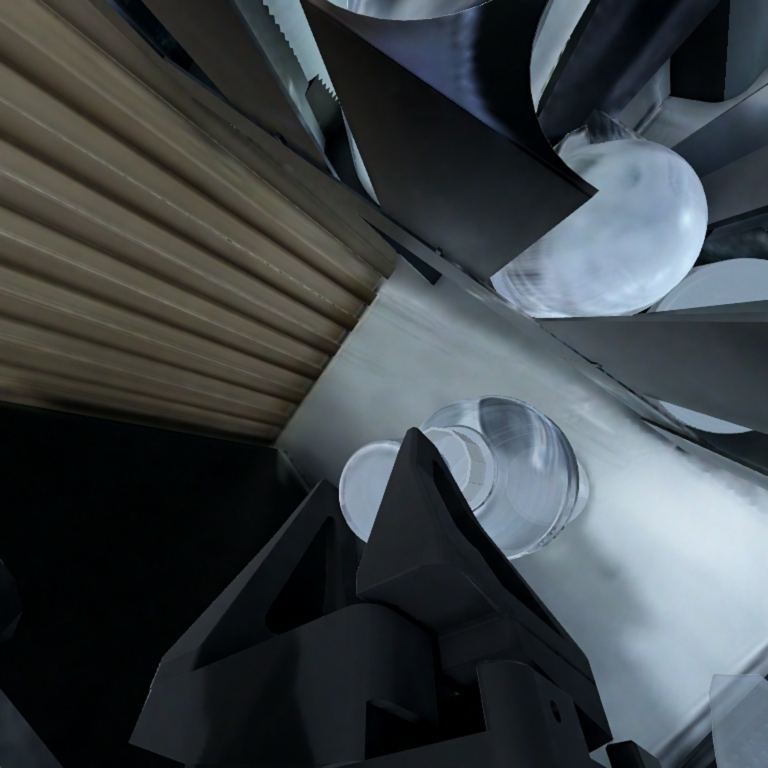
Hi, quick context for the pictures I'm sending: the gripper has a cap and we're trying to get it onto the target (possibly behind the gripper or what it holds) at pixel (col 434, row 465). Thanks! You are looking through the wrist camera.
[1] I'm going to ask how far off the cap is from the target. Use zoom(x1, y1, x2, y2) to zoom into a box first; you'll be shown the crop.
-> zoom(280, 370, 500, 590)
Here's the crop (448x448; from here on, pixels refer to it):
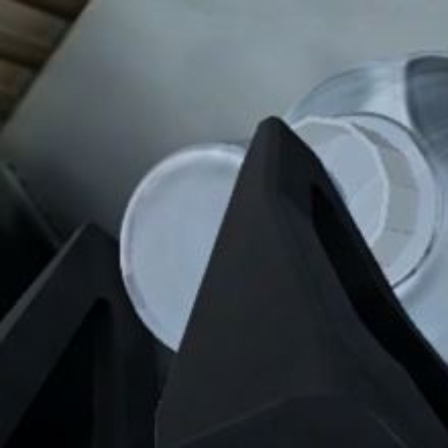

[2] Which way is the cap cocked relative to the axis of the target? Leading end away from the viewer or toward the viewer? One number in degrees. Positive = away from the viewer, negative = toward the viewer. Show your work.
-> Leading end at [256, 241]
20 mm back along its center line: [209, 248]
If it were straight, that would be at [199, 235]
The difference has a component of 11.4 px toward the viewer
At about 4.49 px/mm, that's 11.4 / 4.49 = 2.5 mm
Its back end leans asin(2.5 / 20) = 7° that way, so its leading end points away from the viewer
Answer: 7

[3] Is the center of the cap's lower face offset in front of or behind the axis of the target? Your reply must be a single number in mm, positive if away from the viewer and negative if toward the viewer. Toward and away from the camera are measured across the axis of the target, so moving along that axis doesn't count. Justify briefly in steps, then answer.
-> Leading end at [256, 241], target at [314, 194]
Gap along the axis ≈ 23.7 mm
Pushed straight on, it lands at [311, 246]
Its miss has a component of 3.2 px toward the viewer
Scale that way ≈ 3.95 px/mm
Offset = 3.2 / 3.95 = 0.8 mm
Answer: -0.8

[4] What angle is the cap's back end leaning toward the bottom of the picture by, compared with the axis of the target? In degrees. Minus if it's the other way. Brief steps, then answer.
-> Leading end at [256, 241]
20 mm back along its center line: [209, 248]
If it were straight, that would be at [199, 235]
The difference has a component of 11.3 px toward the bottom of the picture
At about 5.65 px/mm, that's 11.3 / 5.65 = 2.0 mm
Its back end leans asin(2.0 / 20) = 6° that way, so its leading end points toward the top of the picture
Answer: 6

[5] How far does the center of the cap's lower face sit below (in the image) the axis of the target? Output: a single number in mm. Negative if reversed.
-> 11.6

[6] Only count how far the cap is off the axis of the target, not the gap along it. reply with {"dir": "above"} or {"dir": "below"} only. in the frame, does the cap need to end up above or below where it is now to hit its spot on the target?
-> {"dir": "above"}
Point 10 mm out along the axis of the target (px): [293, 190]
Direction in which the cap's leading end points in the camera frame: [0.47, 0.15, 0.87]
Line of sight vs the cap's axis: 25°
